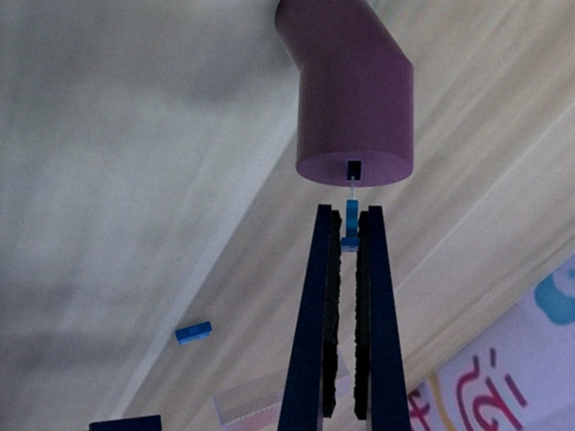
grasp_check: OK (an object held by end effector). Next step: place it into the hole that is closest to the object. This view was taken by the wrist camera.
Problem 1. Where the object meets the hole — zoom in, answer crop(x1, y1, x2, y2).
crop(260, 130, 410, 280)
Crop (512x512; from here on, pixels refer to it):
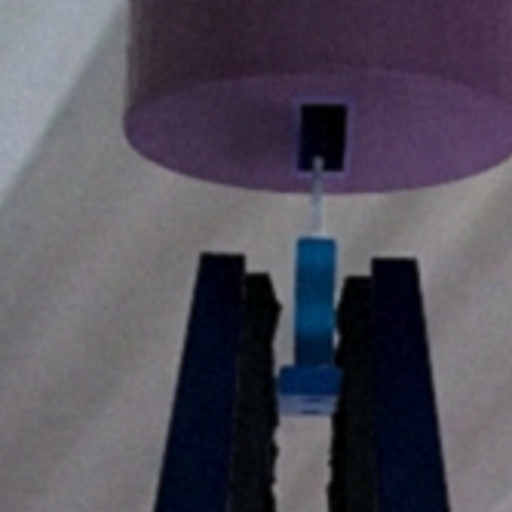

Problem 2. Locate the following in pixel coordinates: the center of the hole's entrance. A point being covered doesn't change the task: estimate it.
[321, 139]

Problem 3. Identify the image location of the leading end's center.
[316, 173]

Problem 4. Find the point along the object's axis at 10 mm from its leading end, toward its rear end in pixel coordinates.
[314, 296]

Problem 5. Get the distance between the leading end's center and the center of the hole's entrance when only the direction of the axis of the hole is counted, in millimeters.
4.4

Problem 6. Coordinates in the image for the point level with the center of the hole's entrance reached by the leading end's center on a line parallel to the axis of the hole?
[318, 122]

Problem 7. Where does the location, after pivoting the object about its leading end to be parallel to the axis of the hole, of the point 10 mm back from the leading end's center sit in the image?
[314, 293]

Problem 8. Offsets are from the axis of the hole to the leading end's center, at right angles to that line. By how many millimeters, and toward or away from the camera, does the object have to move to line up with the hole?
4.5 mm away from the camera.

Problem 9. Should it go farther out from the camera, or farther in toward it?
Farther out from the camera, 4.5 mm.

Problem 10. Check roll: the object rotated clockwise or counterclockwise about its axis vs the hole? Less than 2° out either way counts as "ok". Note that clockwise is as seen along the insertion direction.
ok

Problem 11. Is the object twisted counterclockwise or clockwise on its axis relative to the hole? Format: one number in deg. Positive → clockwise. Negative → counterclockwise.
1

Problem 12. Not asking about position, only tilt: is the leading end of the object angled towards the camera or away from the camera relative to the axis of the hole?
Towards

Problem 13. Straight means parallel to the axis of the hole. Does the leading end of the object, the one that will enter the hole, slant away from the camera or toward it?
toward
